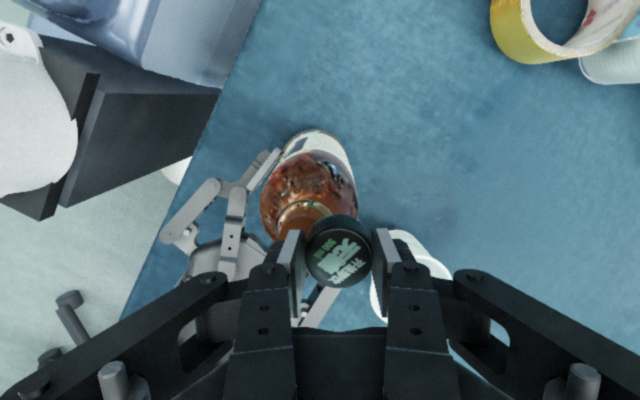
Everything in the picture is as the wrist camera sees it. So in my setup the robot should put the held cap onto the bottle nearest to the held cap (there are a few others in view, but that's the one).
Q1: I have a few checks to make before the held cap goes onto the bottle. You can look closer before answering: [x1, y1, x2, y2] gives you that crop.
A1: [230, 140, 420, 330]
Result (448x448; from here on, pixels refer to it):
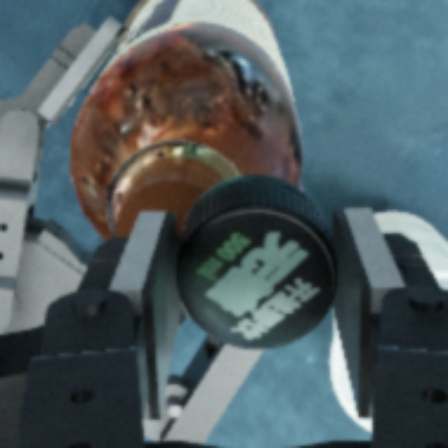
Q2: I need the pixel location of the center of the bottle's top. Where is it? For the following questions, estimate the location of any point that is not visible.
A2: x=174, y=236
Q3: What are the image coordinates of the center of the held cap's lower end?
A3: x=254, y=244
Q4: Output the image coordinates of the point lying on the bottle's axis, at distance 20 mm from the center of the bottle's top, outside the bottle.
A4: x=164, y=279
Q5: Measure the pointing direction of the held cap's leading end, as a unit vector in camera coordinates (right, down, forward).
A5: [0.05, -0.29, 0.96]
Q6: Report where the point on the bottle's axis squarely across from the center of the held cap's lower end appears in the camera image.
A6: x=172, y=244
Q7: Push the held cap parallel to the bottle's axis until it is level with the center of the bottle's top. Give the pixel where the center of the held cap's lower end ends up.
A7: x=254, y=237
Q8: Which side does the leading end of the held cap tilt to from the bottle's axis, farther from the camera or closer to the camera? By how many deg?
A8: 0°
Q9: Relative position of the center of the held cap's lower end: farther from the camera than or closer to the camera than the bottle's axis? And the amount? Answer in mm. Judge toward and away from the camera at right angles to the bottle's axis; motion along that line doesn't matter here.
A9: closer, 1.9 mm
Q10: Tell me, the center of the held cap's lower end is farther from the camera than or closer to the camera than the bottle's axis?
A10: closer
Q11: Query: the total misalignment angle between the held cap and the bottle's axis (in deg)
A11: 0°
